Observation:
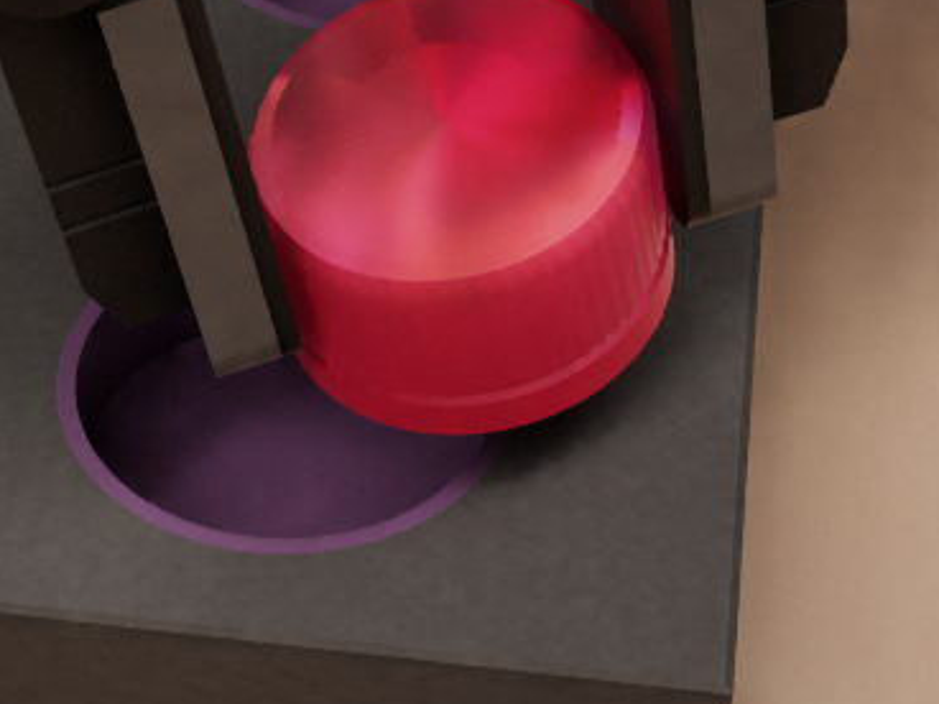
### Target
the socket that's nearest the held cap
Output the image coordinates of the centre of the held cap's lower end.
[475, 273]

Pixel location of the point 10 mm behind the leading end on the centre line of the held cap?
[458, 187]

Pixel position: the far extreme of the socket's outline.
[295, 232]

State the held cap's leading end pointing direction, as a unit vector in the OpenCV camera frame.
[0.19, 0.55, 0.82]

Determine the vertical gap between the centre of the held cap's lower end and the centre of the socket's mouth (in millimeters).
8.7

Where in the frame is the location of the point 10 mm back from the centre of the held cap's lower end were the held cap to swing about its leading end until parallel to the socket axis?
[482, 173]

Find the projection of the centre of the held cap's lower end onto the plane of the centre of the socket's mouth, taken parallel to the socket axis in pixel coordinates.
[470, 355]

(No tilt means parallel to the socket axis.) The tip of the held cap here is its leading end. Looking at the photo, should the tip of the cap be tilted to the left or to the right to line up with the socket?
To the left.

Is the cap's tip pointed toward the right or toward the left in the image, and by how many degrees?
Toward the right, 10°

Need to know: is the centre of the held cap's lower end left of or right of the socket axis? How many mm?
14.2 mm right

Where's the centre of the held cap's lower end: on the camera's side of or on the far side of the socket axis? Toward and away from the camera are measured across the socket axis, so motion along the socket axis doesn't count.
Far side

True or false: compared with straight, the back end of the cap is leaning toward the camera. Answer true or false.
true

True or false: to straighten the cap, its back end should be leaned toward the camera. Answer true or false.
false
